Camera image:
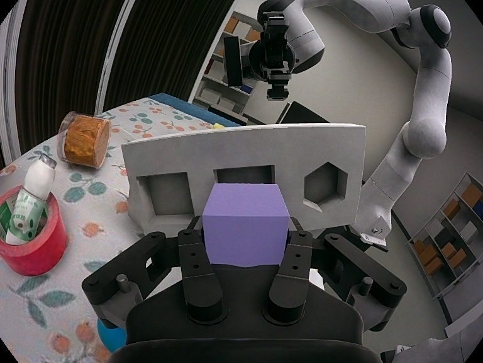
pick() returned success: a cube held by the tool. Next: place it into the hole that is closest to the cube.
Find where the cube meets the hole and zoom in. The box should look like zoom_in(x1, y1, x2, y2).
zoom_in(150, 110, 310, 270)
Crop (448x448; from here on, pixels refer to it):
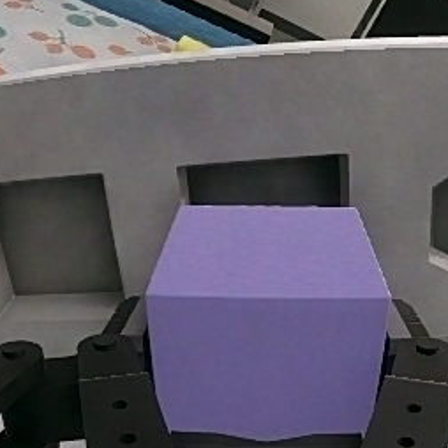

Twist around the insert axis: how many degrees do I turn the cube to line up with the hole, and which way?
5°, counterclockwise

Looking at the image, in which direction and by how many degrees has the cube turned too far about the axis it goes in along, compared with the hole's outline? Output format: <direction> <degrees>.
clockwise 5

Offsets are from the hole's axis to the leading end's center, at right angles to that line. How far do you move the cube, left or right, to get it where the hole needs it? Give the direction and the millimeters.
1.3 mm right

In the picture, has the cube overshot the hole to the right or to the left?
It has overshot to the left.

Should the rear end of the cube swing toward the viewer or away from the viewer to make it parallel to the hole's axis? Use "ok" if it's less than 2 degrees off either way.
ok

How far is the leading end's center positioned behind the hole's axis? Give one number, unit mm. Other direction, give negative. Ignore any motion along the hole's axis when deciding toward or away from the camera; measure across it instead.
10.5

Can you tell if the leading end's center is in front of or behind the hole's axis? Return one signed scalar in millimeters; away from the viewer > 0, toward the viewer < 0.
10.5

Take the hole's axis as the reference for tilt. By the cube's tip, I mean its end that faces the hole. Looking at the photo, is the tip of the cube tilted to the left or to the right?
To the right.

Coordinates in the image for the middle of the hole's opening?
(268, 239)

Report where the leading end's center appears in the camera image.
(267, 283)

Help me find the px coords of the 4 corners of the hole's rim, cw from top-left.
(176, 166), (348, 153), (350, 303), (196, 315)

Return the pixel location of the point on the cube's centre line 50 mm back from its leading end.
(266, 392)

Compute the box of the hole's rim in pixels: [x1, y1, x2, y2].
[176, 153, 350, 315]

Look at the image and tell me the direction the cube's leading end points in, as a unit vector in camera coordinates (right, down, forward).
[0.02, -0.35, 0.94]

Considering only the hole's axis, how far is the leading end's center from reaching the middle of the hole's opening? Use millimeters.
9.3 mm

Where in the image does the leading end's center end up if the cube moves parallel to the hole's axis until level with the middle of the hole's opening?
(266, 269)

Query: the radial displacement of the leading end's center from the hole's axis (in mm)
10.6 mm
